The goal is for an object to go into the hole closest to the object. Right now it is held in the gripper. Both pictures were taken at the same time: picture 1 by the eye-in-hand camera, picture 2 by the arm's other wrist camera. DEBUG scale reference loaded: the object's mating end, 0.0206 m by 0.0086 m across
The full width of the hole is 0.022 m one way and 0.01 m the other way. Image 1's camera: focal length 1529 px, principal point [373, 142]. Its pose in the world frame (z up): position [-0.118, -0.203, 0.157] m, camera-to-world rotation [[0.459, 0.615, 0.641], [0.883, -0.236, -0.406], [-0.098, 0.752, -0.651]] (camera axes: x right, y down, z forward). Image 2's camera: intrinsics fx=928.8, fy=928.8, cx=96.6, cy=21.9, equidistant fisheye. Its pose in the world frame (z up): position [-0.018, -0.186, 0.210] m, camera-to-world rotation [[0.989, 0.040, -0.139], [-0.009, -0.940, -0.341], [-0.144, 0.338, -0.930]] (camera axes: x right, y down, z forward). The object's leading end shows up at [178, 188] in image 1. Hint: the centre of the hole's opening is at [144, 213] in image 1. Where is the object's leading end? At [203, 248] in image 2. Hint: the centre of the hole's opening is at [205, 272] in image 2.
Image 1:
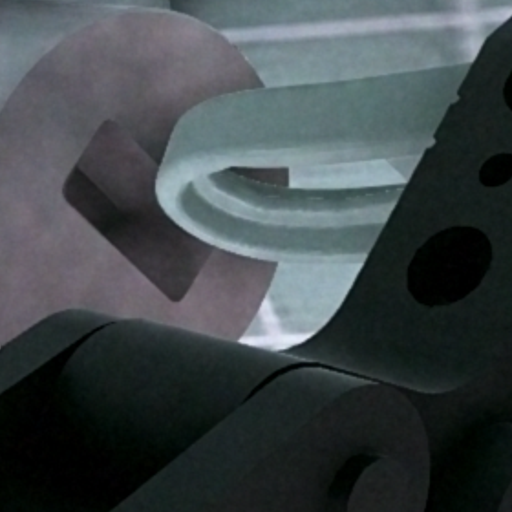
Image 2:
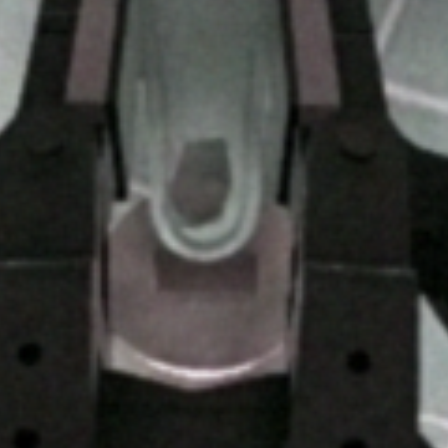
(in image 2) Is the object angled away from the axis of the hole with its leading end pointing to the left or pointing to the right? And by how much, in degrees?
Left, 1°

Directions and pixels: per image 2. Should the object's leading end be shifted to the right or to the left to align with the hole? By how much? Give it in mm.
0 mm

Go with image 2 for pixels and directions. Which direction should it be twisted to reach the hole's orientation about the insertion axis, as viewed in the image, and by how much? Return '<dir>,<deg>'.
clockwise,2

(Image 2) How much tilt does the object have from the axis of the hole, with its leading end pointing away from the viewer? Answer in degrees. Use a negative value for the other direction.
-14

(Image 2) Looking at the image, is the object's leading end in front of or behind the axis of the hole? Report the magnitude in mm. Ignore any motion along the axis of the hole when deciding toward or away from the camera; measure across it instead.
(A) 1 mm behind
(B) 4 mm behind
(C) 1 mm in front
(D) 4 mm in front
B

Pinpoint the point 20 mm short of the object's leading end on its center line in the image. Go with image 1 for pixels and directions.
[331, 173]

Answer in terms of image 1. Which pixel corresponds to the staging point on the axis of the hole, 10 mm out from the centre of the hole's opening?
[205, 226]

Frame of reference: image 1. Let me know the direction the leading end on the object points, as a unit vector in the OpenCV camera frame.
[-0.83, 0.09, 0.55]

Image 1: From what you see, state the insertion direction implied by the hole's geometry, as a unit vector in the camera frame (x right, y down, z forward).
[-0.73, -0.11, 0.67]

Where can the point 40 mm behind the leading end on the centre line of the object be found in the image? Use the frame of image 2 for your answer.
[204, 83]

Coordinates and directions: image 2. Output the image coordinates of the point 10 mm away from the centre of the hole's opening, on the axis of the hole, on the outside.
[205, 247]

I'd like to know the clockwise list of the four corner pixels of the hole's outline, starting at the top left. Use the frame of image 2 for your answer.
[152, 248], [261, 251], [260, 296], [148, 292]

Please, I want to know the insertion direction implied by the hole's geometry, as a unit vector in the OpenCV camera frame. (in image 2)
[0.10, 0.69, 0.72]

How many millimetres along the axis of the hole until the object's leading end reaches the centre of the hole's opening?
3 mm

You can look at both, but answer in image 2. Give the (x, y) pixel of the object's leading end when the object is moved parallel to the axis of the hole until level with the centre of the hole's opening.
[204, 256]

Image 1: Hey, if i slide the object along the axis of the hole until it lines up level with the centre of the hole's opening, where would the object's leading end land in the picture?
[158, 184]
